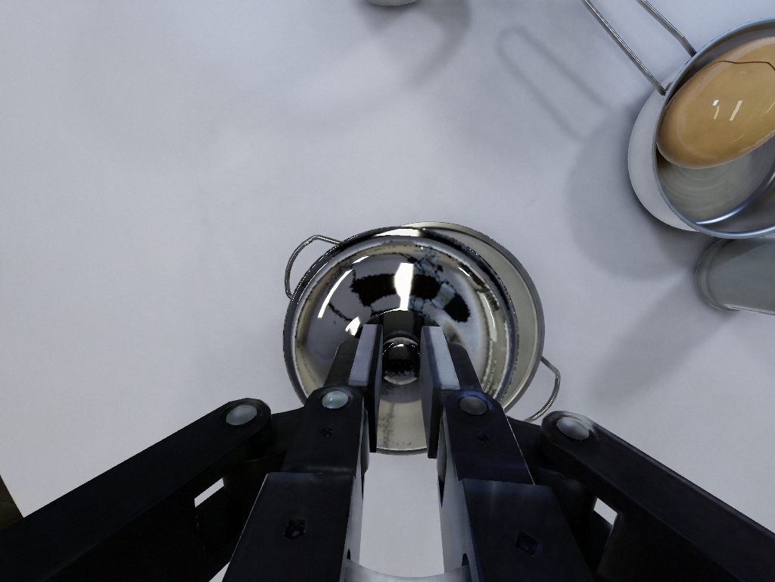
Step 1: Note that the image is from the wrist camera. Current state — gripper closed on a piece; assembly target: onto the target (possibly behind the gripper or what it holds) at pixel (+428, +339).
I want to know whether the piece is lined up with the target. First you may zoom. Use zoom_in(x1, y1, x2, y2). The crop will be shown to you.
zoom_in(190, 130, 640, 580)
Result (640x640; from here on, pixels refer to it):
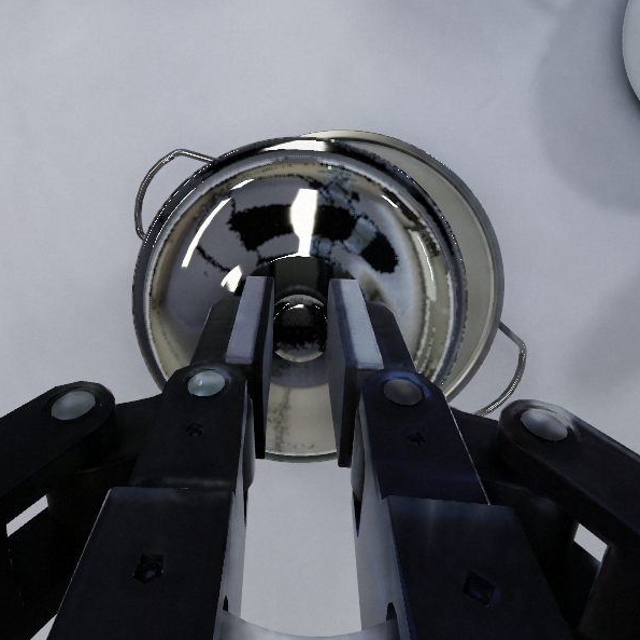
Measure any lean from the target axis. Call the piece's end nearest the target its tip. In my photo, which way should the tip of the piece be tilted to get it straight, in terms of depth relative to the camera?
Toward the camera
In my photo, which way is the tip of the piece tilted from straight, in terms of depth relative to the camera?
Away from the camera
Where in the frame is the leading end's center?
(298, 307)
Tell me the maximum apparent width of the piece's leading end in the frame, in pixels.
335
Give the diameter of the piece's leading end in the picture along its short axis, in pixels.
324
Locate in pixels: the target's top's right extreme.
(505, 272)
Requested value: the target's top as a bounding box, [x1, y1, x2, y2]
[175, 130, 504, 444]
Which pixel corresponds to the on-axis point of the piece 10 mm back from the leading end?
(298, 319)
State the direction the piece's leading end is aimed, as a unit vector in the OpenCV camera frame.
[0.03, -0.14, 0.99]
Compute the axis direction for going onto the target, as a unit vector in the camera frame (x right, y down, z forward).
[0.03, -0.19, 0.98]
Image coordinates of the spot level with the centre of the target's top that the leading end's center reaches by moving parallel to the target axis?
(298, 301)
